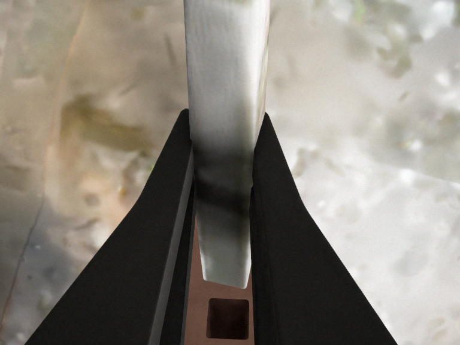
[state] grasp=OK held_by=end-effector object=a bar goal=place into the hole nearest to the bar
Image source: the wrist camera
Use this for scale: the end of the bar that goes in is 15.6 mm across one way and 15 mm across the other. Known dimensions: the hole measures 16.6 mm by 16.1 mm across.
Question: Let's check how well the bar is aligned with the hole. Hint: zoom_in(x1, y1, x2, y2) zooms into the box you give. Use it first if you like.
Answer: zoom_in(110, 85, 370, 345)
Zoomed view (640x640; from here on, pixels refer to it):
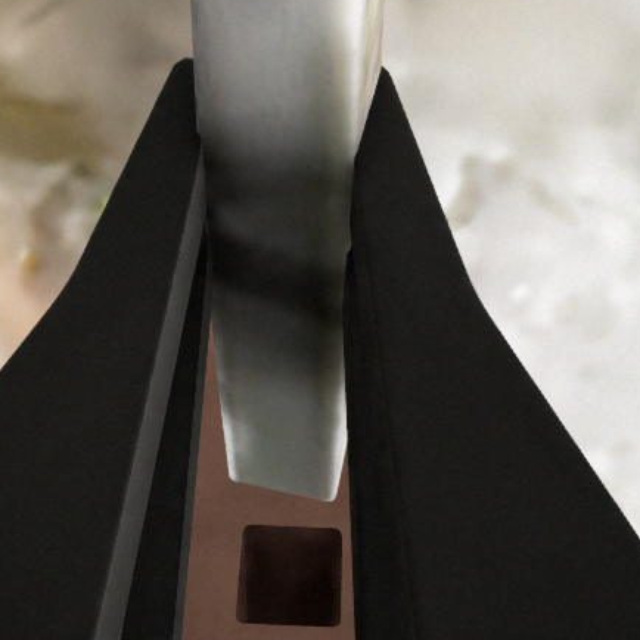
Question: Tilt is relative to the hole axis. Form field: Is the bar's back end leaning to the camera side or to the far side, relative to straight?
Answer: The back end leans 9° to the camera side.
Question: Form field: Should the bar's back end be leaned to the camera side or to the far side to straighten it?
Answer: The back end should be leaned 9° to the far side.
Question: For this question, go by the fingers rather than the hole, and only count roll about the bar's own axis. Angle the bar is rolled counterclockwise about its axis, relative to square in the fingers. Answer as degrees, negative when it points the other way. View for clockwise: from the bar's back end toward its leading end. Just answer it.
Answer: -12
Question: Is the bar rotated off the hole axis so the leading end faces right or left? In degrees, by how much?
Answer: Right, 1°
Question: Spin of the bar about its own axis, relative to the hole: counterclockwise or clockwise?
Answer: Clockwise
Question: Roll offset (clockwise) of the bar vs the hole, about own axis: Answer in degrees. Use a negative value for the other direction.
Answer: 10
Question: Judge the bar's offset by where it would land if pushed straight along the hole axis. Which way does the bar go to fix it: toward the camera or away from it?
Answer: Toward the camera, 3 mm.
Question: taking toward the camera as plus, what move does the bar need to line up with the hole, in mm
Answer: +3 mm
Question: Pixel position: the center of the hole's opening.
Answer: (290, 574)
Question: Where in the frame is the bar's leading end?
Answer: (293, 443)
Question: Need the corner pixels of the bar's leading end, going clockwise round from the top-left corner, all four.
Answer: (254, 383), (356, 404), (334, 506), (227, 483)
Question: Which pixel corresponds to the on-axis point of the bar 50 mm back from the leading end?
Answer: (292, 262)
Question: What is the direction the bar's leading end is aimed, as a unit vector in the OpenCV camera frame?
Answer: [0.00, 0.53, 0.85]
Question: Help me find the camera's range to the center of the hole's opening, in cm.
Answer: 22.0 cm
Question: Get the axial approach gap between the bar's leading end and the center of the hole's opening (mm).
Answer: 34 mm
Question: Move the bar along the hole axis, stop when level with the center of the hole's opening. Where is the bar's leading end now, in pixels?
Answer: (290, 556)
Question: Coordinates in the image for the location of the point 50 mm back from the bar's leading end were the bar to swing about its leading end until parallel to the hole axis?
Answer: (298, 206)
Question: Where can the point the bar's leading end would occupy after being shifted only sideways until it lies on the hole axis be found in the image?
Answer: (292, 462)
